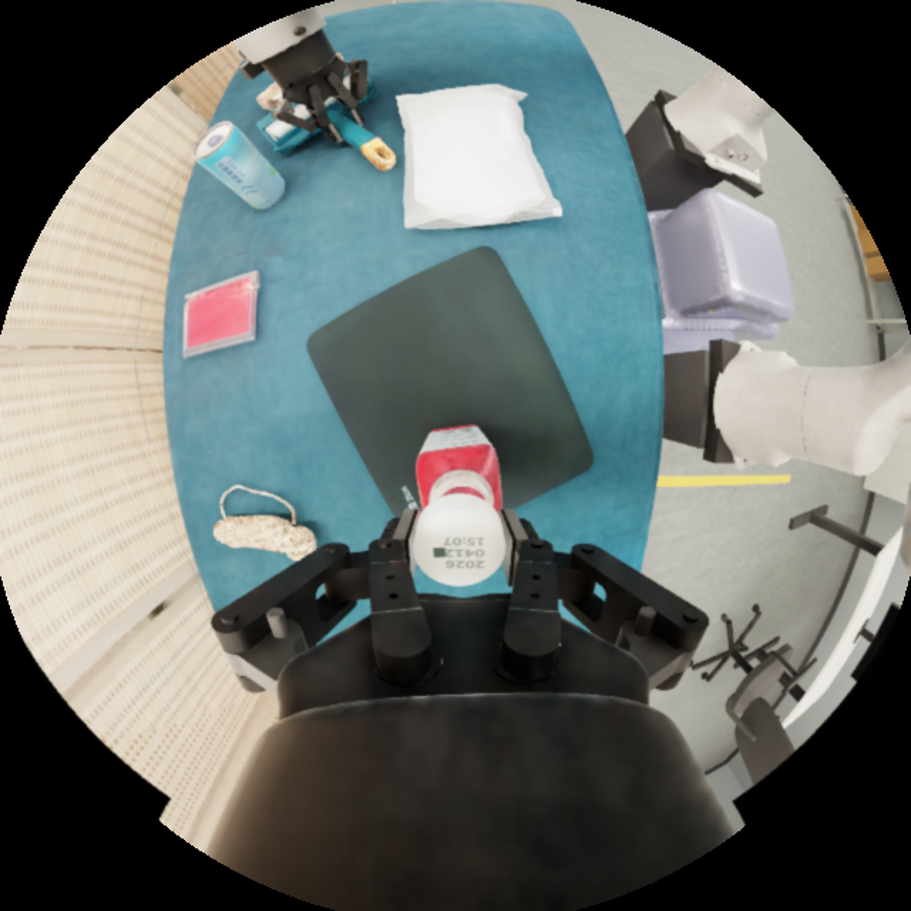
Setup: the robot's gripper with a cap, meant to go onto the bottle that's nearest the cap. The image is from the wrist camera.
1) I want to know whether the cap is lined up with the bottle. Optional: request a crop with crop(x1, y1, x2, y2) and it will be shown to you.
crop(400, 440, 570, 610)
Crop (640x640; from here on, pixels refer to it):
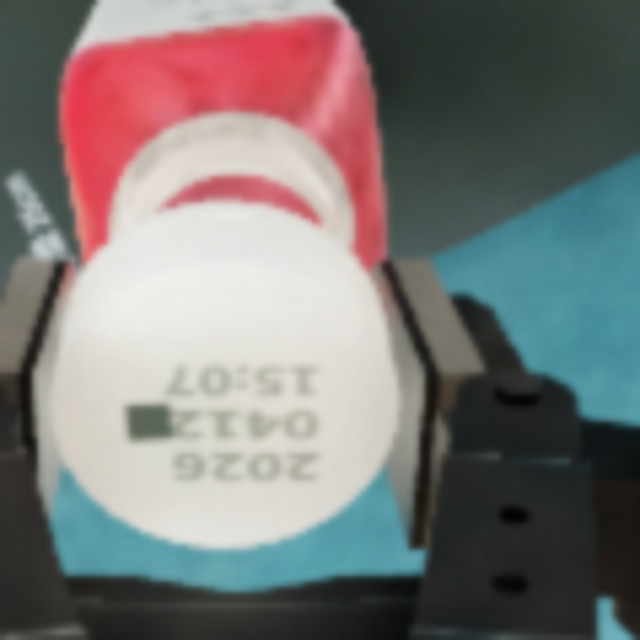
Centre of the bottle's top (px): [235, 267]
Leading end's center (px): [223, 345]
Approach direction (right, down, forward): [-0.01, -0.20, 0.98]
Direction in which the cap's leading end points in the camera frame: [0.00, -0.30, 0.95]
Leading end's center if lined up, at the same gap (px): [243, 366]
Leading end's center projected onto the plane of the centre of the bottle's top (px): [219, 250]
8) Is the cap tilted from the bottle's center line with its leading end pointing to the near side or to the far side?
Near side
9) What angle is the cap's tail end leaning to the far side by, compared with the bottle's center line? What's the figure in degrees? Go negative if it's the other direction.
6
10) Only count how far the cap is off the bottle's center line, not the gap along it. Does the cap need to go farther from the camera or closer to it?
Farther from the camera, by 3.1 mm.
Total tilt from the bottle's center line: 6°
